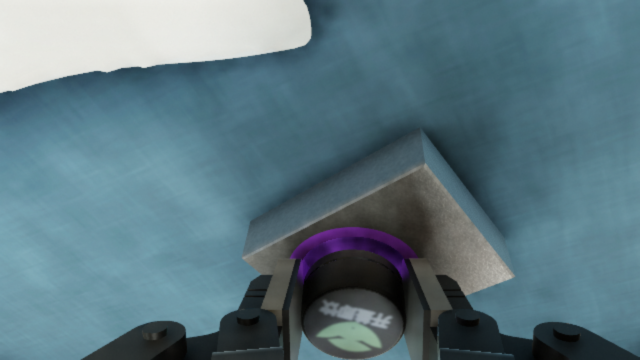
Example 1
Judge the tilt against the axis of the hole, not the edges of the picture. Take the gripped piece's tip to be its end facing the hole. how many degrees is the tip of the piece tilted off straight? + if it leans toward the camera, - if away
-9°
